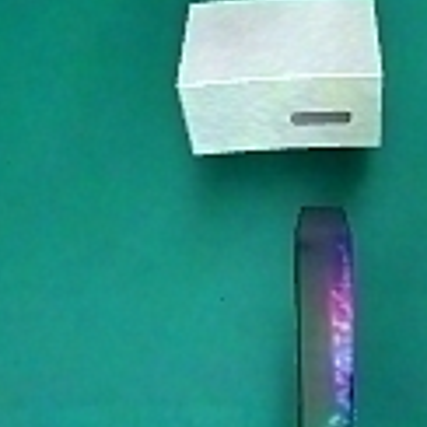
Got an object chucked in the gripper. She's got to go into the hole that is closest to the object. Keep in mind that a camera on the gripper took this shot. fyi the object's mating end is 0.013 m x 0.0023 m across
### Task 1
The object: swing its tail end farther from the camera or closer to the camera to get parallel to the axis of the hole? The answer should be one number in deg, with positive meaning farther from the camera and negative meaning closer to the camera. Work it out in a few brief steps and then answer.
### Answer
Leading end at (322, 208)
50 mm back along its center line: (326, 400)
If it were straight, that would be at (326, 381)
The difference has a component of 21.9 px farther from the camera
At about 2.4 px/mm, that's 21.9 / 2.4 = 9.1 mm
Its tail end leans asin(9.1 / 50) = 10° that way, so its leading end points closer to the camera
So: -10

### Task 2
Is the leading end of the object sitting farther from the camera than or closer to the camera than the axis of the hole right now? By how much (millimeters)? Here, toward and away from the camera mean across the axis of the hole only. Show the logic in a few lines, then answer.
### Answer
Leading end at (322, 208), hole at (321, 118)
Gap along the axis ≈ 35.2 mm
Pushed straight in, it lands at (320, 118)
Its miss has a component of 0.2 px farther from the camera
Scale that way ≈ 2.76 px/mm
Offset = 0.2 / 2.76 = 0.1 mm
So: 0.1 mm farther

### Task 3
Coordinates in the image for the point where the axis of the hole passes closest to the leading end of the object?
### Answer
(323, 208)
